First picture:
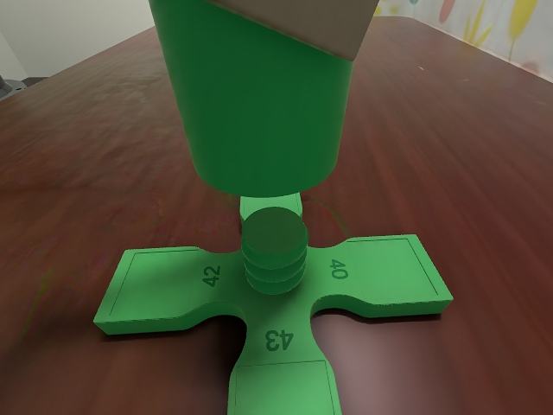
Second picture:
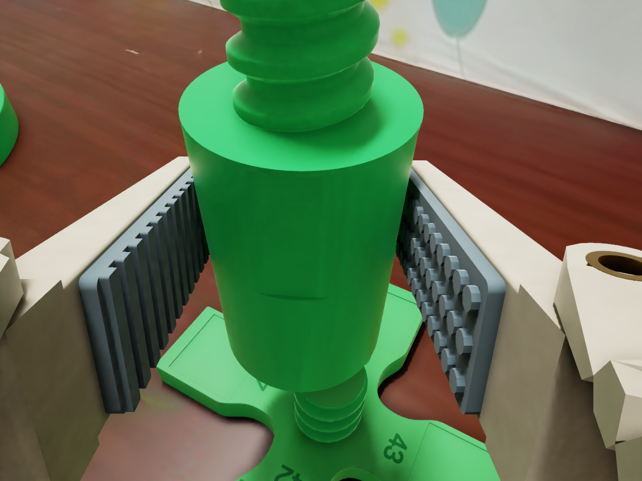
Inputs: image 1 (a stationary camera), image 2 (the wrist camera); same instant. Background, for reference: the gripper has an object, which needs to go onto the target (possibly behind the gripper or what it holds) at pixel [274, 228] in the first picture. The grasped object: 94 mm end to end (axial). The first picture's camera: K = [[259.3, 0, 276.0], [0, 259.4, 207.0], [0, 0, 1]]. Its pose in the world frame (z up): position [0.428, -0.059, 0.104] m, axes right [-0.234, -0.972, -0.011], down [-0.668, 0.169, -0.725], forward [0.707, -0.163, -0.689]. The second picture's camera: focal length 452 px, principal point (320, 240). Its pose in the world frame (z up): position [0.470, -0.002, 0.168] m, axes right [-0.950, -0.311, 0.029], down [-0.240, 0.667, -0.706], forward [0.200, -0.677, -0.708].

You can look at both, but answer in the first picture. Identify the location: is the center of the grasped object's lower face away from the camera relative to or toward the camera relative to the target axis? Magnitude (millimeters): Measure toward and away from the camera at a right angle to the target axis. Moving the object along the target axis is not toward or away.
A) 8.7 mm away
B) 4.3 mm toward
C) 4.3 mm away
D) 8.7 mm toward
A
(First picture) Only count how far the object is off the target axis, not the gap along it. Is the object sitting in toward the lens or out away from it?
out
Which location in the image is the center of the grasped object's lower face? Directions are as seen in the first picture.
(265, 151)
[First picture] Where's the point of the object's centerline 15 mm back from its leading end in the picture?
(263, 100)
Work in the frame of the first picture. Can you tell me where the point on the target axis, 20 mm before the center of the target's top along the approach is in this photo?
(272, 181)
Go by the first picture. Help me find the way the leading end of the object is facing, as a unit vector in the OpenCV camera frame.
[0.01, 0.73, 0.68]
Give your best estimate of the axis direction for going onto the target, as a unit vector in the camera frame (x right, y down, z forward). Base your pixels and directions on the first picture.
[0.01, 0.73, 0.69]
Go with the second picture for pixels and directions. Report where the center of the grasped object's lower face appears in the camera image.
(303, 321)
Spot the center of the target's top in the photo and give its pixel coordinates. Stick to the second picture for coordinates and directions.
(330, 374)
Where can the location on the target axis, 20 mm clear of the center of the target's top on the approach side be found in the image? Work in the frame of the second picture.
(333, 338)
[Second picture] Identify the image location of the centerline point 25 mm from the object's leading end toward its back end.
(303, 261)
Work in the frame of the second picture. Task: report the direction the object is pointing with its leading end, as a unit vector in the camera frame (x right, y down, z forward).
[-0.02, 0.71, 0.71]
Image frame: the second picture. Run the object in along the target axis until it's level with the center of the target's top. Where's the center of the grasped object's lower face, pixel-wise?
(303, 365)
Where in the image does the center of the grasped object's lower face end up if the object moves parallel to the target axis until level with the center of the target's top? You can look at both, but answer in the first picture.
(268, 210)
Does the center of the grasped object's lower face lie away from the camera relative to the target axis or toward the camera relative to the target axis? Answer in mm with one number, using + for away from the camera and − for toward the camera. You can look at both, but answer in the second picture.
2.4
